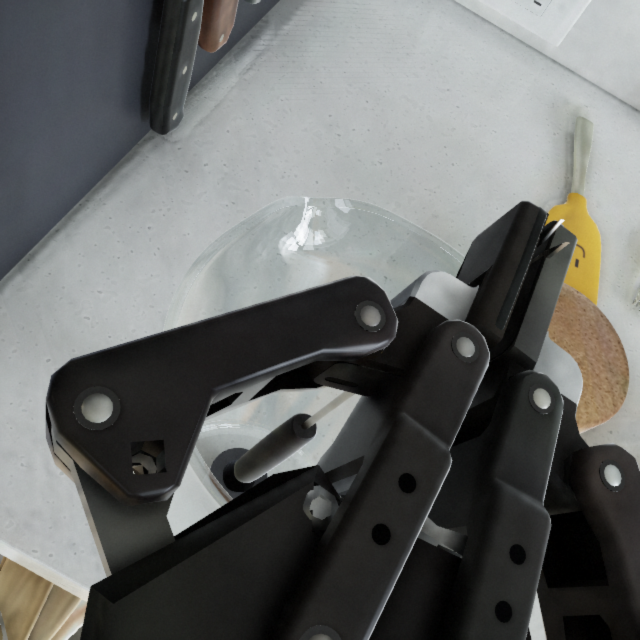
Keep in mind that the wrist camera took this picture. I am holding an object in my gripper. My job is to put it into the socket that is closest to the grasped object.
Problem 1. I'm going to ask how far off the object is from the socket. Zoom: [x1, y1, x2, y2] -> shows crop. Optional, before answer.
[180, 420, 280, 520]
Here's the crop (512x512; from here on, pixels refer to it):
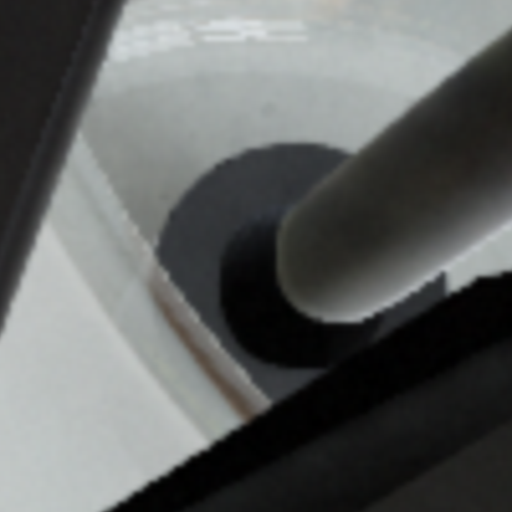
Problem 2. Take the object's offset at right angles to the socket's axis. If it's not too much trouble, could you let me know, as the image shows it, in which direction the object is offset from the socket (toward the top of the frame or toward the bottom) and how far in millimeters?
Toward the bottom of the frame, 3.0 mm
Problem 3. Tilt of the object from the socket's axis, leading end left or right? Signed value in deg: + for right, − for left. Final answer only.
-5
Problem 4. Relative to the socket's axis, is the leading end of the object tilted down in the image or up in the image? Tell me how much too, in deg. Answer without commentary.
up, 4°
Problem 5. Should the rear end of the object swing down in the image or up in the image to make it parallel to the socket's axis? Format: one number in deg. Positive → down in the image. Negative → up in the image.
-4
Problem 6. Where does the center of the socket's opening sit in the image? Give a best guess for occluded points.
(303, 285)
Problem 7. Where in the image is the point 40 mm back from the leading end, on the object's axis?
(473, 155)
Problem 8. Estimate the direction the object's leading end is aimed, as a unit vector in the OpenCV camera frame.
[-0.39, 0.41, 0.83]
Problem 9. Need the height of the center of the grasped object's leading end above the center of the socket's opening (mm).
17.1 mm
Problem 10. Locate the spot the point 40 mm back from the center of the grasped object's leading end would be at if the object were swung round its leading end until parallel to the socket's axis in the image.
(434, 117)
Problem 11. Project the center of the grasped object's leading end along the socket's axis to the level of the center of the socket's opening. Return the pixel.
(294, 315)
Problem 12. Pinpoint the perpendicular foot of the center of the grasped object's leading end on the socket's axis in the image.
(340, 231)
